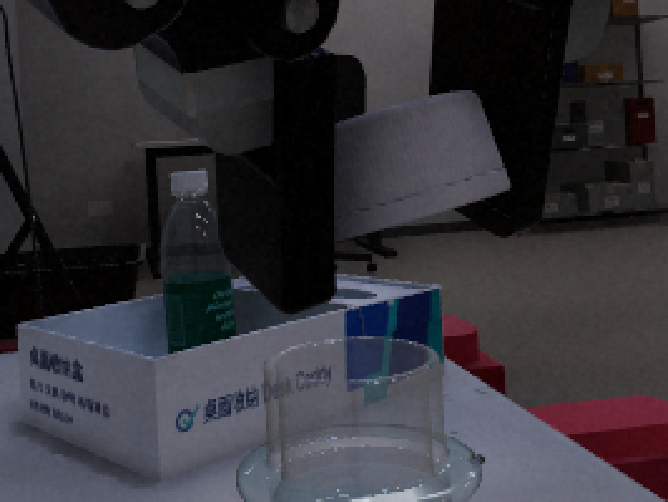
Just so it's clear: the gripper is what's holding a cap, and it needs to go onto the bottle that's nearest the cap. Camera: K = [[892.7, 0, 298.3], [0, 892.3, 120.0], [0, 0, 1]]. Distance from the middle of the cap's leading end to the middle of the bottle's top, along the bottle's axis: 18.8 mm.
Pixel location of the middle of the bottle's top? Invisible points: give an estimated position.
(351, 357)
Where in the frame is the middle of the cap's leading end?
(403, 219)
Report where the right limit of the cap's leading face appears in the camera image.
(510, 188)
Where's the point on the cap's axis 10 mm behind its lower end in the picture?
(383, 154)
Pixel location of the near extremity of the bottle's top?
(349, 383)
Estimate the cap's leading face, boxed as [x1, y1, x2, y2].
[298, 188, 510, 250]
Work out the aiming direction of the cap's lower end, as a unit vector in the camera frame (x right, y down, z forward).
[0.28, 0.95, -0.10]
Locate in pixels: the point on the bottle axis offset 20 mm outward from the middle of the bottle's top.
(342, 218)
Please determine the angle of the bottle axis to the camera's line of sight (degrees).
75
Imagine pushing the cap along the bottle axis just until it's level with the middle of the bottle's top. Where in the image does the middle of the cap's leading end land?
(410, 345)
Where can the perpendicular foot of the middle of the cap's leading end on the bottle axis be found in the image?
(343, 226)
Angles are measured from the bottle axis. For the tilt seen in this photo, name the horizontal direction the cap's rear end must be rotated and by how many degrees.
Right, 13°
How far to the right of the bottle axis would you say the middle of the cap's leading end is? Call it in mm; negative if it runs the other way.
9
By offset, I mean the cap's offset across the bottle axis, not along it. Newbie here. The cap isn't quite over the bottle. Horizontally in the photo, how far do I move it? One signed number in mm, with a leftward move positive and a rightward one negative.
+9 mm
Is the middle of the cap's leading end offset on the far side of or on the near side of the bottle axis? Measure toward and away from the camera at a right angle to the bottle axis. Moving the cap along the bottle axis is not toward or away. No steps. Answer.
far side
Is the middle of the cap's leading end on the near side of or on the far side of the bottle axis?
far side
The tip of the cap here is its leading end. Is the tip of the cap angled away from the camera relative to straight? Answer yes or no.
no
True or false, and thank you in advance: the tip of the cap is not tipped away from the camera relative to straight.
True
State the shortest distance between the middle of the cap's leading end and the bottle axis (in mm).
10
